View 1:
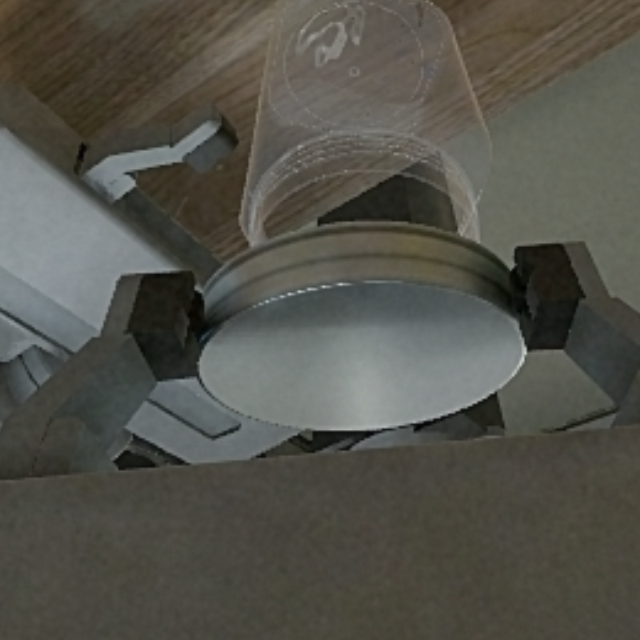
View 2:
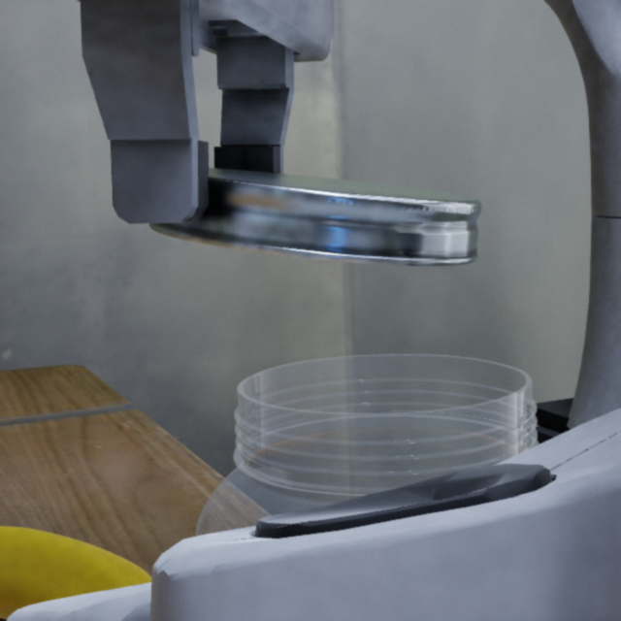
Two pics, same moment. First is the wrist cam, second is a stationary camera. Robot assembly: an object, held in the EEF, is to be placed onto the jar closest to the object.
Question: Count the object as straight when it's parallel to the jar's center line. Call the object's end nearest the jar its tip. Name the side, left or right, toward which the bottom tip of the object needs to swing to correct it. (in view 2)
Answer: right
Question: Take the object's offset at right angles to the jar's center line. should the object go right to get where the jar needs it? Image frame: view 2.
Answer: yes
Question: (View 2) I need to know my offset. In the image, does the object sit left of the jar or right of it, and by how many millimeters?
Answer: Left of it, 16.7 mm
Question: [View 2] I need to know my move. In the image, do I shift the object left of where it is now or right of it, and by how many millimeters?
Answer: Right of it, 16.7 mm
